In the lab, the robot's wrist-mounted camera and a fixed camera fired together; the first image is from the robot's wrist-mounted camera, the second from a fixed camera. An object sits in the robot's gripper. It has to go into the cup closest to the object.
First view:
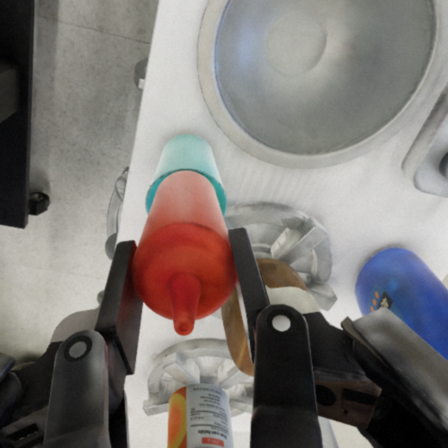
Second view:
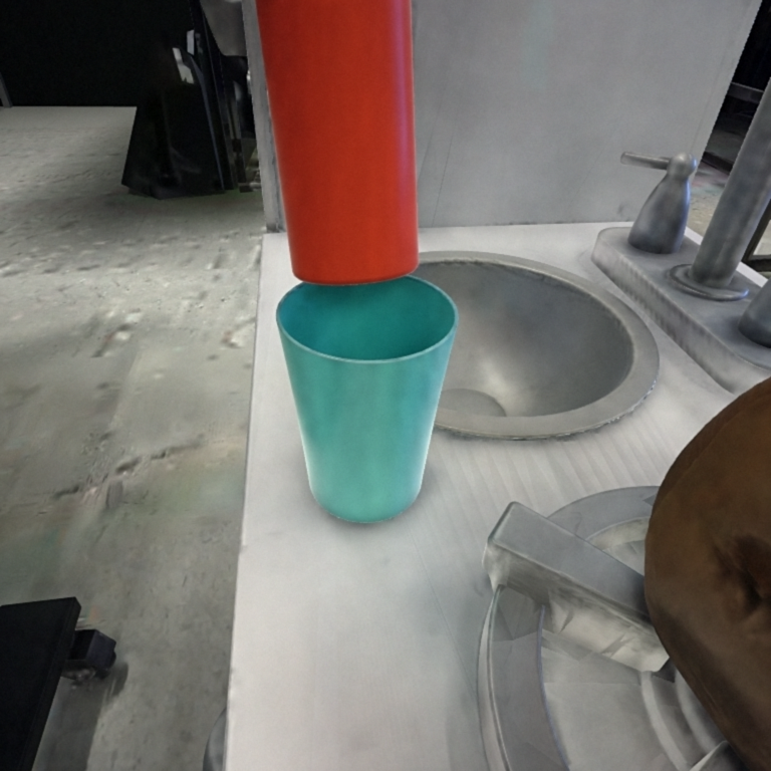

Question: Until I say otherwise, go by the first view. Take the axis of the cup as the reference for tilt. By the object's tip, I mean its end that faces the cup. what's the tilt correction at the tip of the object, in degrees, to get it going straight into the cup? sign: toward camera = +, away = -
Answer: +15.2°

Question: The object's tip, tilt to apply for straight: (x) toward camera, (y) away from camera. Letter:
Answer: x

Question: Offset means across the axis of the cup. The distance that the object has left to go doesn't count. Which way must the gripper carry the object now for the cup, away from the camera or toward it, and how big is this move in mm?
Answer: Away from the camera, 8.5 mm.
